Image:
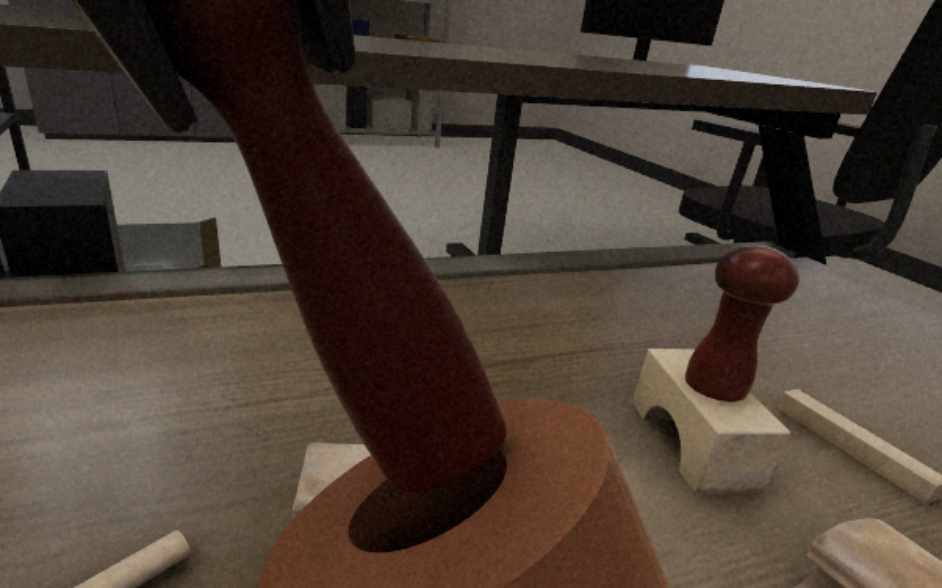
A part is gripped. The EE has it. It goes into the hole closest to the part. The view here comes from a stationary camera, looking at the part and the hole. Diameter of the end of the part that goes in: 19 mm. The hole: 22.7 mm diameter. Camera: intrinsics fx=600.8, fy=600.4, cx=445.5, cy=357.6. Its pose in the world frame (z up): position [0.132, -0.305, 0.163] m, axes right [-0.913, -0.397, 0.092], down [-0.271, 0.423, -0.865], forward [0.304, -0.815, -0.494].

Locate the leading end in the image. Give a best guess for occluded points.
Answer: (449,456)
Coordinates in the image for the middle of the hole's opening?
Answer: (426,493)
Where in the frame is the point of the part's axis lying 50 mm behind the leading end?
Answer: (271,100)
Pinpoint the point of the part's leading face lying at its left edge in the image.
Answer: (391,487)
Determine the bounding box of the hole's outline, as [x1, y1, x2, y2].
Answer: [348, 444, 506, 552]
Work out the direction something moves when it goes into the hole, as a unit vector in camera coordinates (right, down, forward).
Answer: [0.41, 0.88, 0.25]
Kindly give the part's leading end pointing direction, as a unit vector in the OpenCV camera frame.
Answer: [0.42, 0.87, 0.25]
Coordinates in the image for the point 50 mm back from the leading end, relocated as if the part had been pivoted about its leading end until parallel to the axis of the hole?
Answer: (273,99)
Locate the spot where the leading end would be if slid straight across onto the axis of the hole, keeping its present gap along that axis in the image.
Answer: (422,484)
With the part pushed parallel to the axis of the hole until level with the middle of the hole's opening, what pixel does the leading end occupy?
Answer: (453,465)
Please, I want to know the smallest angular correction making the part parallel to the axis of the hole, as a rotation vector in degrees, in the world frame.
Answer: [0, 0, 0]
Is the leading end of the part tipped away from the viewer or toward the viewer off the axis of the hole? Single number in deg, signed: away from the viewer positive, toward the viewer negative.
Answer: 0
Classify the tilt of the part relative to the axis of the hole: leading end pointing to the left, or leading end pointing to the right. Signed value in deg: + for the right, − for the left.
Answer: 0
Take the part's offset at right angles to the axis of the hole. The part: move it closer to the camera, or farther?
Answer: Closer
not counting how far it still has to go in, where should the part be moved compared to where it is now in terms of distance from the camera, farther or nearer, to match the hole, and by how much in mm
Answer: nearer, 3.9 mm
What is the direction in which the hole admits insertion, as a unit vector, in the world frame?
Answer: [-0.54, 0.00, -0.84]
